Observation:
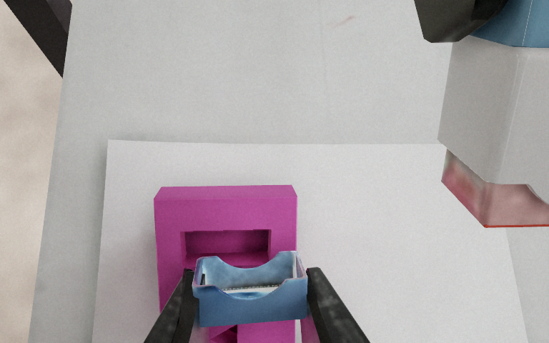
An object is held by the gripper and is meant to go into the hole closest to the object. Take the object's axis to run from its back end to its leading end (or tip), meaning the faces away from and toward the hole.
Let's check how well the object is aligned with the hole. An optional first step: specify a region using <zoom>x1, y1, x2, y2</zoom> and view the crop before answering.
<zoom>150, 133, 360, 343</zoom>
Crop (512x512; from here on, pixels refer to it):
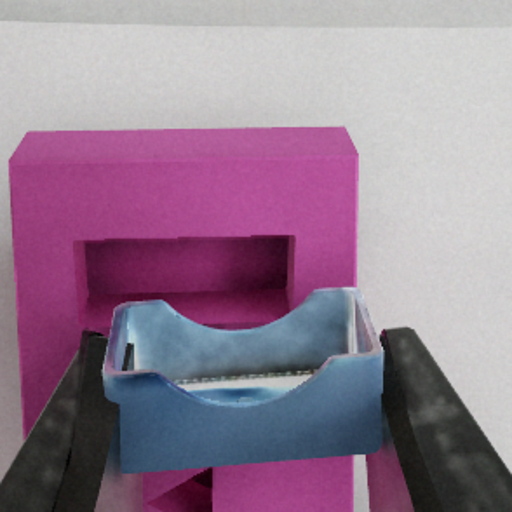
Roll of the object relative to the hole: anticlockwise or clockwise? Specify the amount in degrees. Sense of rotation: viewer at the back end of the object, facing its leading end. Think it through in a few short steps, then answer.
Across its leading end, its midline runs from (119, 347) to (361, 329)
Matched to the hole, that would run from (118, 342) to (361, 334)
So it's rolled about 2° anticlockwise
Answer: 2 degrees anticlockwise
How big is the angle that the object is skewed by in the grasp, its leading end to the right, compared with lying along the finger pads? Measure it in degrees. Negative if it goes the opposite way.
-1
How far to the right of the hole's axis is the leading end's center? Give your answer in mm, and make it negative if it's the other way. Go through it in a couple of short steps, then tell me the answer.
Leading end at (241, 338), hole at (185, 281)
Gap along the axis ≈ 16.9 mm
Pushed straight in, it lands at (236, 273)
Its miss has a component of 51.2 px to the right
Scale that way ≈ 9.01 px/mm
Offset = 51.2 / 9.01 = 5.7 mm
Answer: +5.7
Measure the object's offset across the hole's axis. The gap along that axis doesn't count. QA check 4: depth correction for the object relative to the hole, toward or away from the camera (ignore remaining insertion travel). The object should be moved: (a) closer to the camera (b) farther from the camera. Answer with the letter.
b
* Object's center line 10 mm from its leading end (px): (244, 386)
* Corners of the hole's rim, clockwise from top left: (72, 240), (295, 234), (295, 320), (76, 327)
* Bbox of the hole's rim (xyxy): [72, 234, 295, 327]
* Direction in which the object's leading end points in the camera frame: [-0.09, -0.21, 0.97]
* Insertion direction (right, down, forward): [-0.08, -0.21, 0.97]
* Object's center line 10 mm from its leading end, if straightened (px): (244, 387)
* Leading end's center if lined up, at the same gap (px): (182, 347)
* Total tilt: 1 degree
